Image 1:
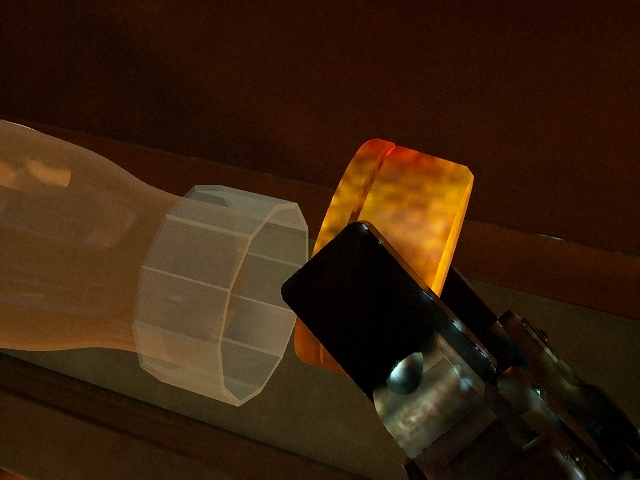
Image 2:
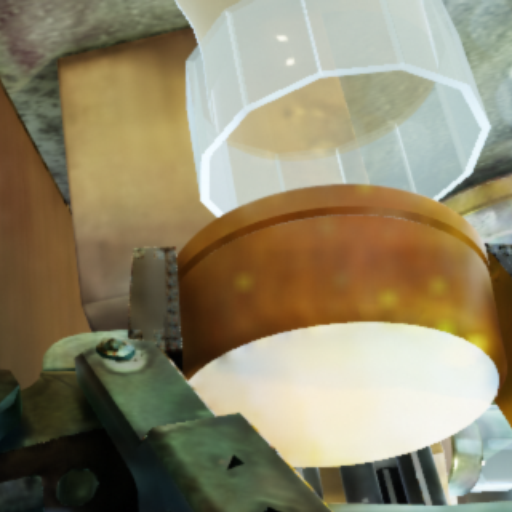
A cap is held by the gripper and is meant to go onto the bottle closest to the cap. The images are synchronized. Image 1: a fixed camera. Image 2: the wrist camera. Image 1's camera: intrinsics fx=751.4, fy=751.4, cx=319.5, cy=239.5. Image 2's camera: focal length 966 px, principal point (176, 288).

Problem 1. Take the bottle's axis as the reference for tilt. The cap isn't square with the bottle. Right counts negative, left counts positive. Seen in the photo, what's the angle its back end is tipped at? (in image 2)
5°

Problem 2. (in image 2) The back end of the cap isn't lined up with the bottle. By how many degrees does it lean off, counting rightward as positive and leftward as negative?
-5°

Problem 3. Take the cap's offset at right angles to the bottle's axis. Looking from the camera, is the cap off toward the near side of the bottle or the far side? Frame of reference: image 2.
Far side

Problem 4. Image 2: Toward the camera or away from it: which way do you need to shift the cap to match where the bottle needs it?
Toward

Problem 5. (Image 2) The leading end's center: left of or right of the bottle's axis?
Left

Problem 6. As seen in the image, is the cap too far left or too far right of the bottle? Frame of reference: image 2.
Too far left

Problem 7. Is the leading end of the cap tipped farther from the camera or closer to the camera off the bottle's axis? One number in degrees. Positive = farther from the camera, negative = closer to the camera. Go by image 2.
6
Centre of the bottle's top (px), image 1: (269, 303)
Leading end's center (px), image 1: (338, 249)
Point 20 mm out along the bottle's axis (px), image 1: (351, 326)
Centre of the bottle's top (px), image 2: (341, 166)
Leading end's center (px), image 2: (323, 281)
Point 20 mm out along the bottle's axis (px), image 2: (368, 270)
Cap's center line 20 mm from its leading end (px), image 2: (335, 383)
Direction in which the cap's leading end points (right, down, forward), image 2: [-0.01, -0.82, 0.57]
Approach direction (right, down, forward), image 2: [-0.12, -0.86, 0.49]
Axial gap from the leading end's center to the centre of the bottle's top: 12 mm
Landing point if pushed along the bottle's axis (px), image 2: (309, 220)
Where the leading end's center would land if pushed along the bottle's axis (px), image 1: (288, 236)

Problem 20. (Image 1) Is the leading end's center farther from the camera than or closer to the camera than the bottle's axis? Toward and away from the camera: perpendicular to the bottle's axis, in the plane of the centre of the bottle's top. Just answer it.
Farther

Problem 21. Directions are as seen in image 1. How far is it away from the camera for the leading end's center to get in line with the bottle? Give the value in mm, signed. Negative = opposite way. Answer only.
-1
